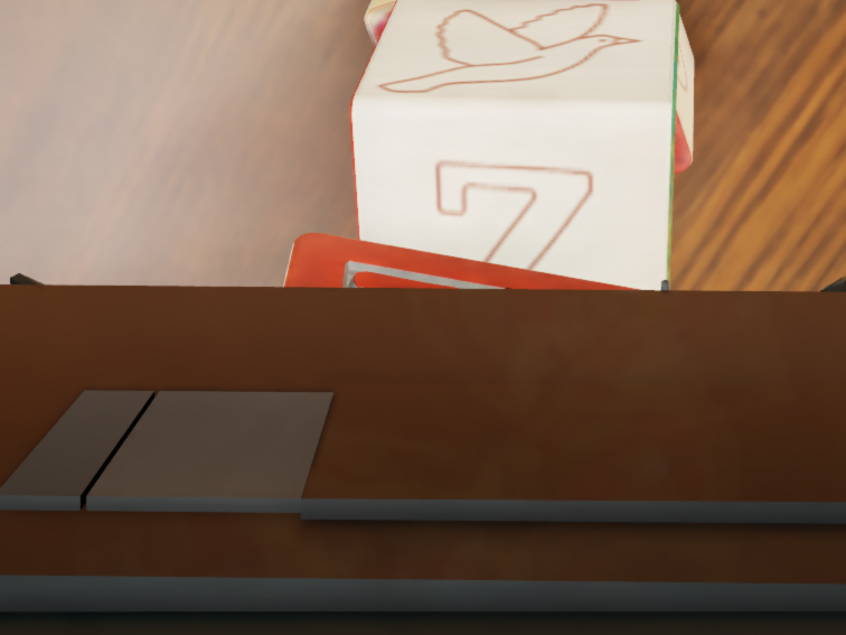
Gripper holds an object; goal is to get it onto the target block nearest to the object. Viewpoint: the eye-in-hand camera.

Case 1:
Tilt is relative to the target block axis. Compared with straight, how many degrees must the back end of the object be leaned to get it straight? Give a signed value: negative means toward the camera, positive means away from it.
+5°
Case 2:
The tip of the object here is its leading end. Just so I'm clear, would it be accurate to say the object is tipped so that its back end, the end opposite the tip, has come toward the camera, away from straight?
Yes
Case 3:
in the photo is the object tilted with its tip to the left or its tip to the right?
left
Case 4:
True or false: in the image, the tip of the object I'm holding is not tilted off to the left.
False
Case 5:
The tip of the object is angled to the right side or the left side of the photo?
It is angled to the left side.
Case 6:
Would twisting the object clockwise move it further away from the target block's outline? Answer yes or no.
Yes
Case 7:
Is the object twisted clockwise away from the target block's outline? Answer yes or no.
Yes
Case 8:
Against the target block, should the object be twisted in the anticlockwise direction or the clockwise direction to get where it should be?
anticlockwise
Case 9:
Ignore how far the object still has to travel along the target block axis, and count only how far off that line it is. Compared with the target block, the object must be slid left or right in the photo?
Right
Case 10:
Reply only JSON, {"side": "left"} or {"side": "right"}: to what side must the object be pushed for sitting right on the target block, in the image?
{"side": "right"}
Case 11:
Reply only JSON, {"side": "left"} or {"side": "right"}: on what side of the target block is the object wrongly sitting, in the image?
{"side": "left"}
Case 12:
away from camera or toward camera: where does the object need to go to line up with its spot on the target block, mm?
away from camera, 2.9 mm
